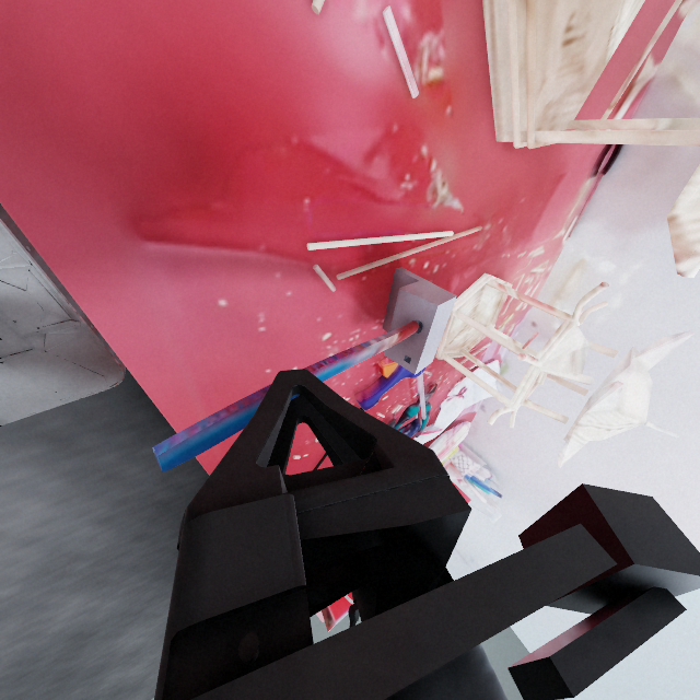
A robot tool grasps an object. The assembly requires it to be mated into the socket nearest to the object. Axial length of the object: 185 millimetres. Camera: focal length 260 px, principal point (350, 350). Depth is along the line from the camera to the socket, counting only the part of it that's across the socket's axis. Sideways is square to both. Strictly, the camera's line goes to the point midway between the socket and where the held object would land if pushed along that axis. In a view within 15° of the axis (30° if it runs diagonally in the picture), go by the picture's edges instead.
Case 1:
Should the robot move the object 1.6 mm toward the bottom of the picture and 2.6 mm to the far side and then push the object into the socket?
No. That move goes the wrong way. Swing the object's rear end 5° to the far side, pivoting on its leading end. Move the object 1.6 mm toward the bottom of the picture and 2.6 mm to the near side. Then slide it straight in.

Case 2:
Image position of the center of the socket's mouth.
(417, 326)

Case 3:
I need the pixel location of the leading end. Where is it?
(413, 326)

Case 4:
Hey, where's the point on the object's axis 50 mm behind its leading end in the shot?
(379, 344)

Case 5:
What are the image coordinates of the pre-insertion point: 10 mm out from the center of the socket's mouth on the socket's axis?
(410, 330)

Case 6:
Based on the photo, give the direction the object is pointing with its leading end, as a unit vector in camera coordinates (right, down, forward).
[0.66, -0.32, 0.68]

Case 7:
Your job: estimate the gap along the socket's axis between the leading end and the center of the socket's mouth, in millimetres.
0.2 mm

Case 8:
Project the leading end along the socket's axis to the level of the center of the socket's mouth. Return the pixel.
(414, 326)
